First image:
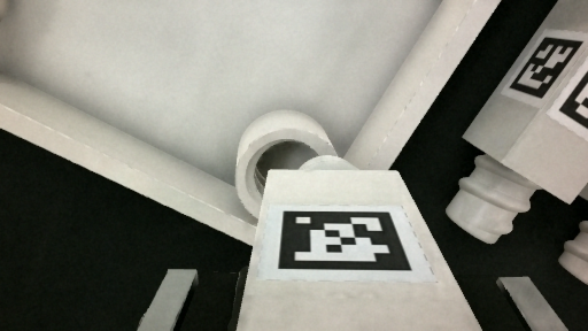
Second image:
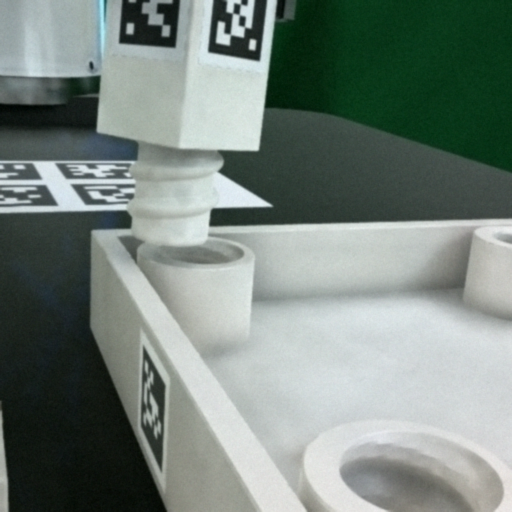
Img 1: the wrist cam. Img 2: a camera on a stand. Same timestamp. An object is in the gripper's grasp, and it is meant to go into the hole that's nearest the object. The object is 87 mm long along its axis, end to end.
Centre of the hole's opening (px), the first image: (286, 177)
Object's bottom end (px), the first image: (326, 186)
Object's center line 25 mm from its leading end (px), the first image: (331, 226)
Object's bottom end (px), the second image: (169, 239)
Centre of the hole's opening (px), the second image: (201, 251)
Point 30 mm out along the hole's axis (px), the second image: (206, 143)
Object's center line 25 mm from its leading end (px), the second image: (178, 144)
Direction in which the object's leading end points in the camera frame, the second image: [-0.12, 0.97, 0.21]
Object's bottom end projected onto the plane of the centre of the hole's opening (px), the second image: (168, 257)
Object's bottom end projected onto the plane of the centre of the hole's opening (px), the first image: (324, 180)

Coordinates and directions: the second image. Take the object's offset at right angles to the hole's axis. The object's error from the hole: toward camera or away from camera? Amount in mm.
Toward camera, 7.3 mm.

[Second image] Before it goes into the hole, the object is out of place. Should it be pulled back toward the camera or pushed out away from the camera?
Pushed out

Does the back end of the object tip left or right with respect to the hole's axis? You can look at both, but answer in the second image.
Right

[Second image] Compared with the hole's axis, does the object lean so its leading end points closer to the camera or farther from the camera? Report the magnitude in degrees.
5 degrees closer
